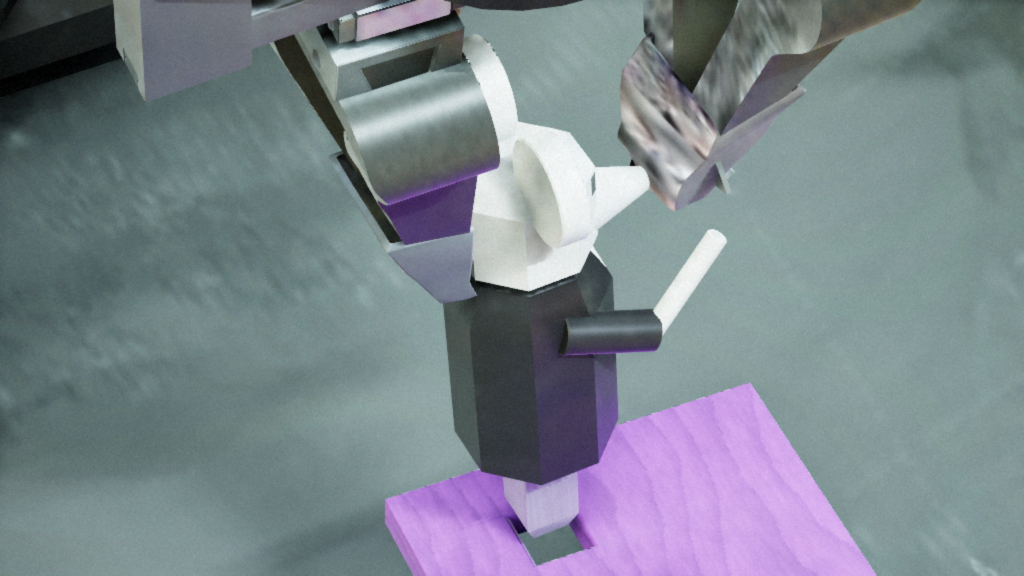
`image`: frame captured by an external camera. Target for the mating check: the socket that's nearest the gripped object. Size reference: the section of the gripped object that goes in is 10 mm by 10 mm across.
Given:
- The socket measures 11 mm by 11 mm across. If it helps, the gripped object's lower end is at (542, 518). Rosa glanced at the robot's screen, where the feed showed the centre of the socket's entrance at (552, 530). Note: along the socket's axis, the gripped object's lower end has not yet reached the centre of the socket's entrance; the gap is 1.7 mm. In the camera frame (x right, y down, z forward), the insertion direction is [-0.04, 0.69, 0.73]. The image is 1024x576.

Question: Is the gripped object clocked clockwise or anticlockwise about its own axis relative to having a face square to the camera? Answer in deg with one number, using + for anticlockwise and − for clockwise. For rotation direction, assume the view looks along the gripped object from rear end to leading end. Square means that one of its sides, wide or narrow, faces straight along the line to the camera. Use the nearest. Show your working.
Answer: Across its leading end, its midline runs from (521, 527) to (563, 510)
Square to the camera, that would run from (519, 520) to (565, 517)
So it's rolled about 23° anticlockwise
Answer: +23

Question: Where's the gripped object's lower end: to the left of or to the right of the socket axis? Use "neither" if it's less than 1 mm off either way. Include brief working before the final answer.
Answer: Leading end at (542, 518), socket at (552, 530)
Gap along the axis ≈ 1.7 mm
Pushed straight in, it lands at (542, 524)
Its miss has a component of 10.4 px to the left
Scale that way ≈ 5.66 px/mm
Offset = 10.4 / 5.66 = 1.8 mm
Answer: Left

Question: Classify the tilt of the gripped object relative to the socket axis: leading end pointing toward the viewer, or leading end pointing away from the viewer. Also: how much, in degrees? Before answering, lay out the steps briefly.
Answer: If it were straight, the gripped object would be seen about 39° from end-on
It's seen about 42° from end-on
Its rear end leans 42 - 39 = 3° away from the viewer, so its leading end points toward the viewer
Answer: Toward, 3°

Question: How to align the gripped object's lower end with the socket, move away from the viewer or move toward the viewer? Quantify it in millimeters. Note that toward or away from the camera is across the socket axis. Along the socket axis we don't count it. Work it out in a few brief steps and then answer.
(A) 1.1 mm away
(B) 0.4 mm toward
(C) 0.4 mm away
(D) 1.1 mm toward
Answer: Leading end at (542, 518), socket at (552, 530)
Gap along the axis ≈ 1.7 mm
Pushed straight in, it lands at (542, 524)
Its miss has a component of 4.9 px away from the viewer
Scale that way ≈ 4.4 px/mm
Offset = 4.9 / 4.4 = 1.1 mm
Answer: D

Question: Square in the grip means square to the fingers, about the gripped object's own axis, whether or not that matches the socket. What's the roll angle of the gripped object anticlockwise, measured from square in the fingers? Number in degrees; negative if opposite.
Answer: 0

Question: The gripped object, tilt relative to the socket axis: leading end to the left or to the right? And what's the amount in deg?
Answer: Right, 5°
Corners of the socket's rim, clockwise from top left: (508, 516), (568, 497), (596, 544), (535, 564)
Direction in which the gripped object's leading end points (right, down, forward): [0.05, 0.71, 0.70]
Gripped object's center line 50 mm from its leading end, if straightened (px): (555, 326)
